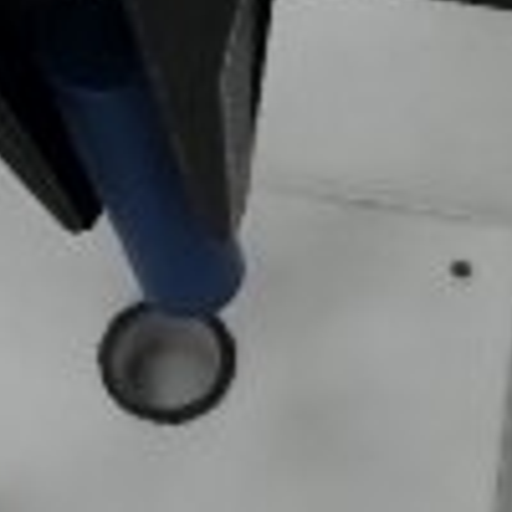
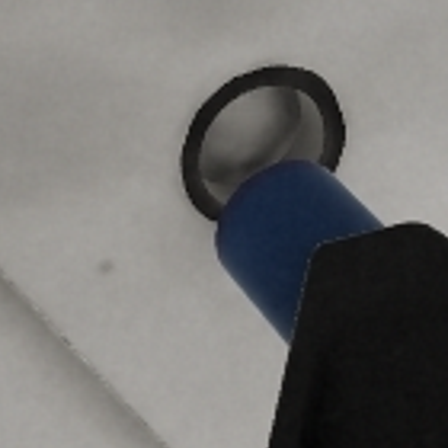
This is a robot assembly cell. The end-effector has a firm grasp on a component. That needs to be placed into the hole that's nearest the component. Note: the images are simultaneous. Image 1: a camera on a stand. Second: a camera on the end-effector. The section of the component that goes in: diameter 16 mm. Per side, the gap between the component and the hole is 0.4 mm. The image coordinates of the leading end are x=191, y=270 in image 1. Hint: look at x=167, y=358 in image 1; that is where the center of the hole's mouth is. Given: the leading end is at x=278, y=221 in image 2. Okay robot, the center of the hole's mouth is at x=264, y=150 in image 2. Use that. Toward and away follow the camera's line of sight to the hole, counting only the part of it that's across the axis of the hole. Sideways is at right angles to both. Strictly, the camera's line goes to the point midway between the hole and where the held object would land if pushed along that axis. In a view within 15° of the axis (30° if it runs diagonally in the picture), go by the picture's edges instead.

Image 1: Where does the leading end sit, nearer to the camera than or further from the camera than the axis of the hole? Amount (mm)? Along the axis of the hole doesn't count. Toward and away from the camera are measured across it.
Further, 2.8 mm
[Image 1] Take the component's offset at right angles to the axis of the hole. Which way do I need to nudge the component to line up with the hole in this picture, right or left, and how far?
Left, 6.6 mm
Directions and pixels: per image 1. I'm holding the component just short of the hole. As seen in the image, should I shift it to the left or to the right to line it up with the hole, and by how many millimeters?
To the left, 6.6 mm
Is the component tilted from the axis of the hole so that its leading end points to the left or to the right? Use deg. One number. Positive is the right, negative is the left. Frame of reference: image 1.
4
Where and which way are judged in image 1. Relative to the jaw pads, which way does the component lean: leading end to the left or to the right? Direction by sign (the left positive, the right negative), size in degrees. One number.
0
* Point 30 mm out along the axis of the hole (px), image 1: x=140, y=259
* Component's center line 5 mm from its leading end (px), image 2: x=299, y=244
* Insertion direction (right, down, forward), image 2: [-0.47, -0.47, 0.74]
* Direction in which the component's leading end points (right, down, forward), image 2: [-0.52, -0.50, 0.69]
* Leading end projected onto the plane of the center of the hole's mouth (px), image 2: x=211, y=147
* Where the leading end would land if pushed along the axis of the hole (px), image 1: x=204, y=334
